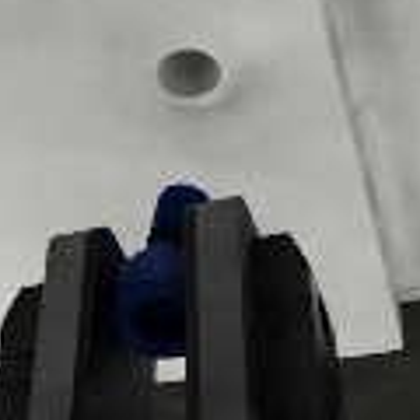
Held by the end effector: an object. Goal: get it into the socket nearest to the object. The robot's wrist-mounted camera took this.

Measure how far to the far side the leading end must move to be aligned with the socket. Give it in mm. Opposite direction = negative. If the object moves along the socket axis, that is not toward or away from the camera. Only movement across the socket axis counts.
-5
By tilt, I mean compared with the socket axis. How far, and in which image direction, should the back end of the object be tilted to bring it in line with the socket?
6° to the right
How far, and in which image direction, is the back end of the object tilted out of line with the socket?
6° to the left
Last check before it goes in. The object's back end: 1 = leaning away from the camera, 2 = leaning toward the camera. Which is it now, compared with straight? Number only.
2
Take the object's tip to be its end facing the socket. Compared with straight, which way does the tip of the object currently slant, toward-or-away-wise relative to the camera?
Away from the camera
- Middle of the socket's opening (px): (188, 75)
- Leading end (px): (185, 206)
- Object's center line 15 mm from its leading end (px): (171, 267)
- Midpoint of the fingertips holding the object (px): (168, 303)
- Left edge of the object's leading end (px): (156, 204)
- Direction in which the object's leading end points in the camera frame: [0.13, -0.55, 0.83]
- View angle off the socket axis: 43°
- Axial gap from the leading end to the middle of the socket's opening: 20 mm
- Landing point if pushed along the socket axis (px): (187, 102)
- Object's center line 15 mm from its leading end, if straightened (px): (183, 293)
